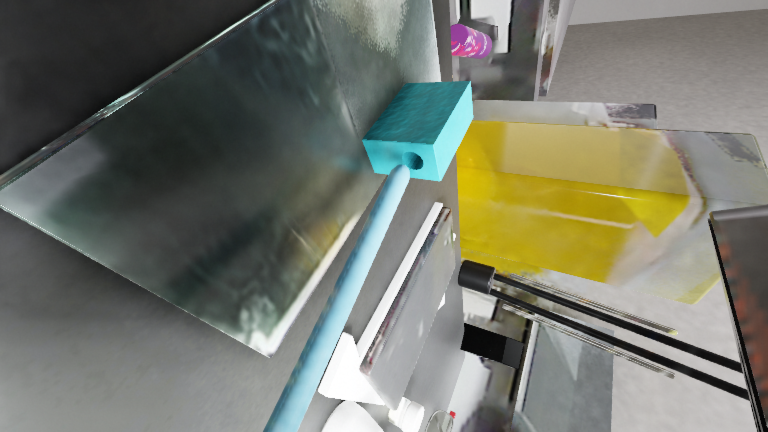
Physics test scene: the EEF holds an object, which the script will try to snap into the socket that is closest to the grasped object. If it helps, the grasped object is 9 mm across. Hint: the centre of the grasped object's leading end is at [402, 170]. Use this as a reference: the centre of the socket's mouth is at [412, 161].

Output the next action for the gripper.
Tilt the object's rear end 5° left and 6° away from the camera, pivoting on its leading end. Move the object 1.8 mm right and 1.4 mm toward the camera. Then slide it straight in.
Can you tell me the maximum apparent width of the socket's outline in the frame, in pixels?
23
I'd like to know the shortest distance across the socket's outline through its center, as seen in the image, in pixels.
16
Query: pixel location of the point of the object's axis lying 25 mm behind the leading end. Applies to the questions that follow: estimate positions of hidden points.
[383, 210]
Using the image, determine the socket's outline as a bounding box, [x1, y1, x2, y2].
[402, 151, 423, 169]
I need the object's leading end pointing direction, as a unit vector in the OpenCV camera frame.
[0.34, -0.74, 0.58]
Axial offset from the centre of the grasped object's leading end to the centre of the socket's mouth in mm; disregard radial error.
6.6 mm
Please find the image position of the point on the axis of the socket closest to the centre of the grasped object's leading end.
[406, 170]
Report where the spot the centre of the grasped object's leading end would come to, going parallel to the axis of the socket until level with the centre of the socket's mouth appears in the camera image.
[408, 160]
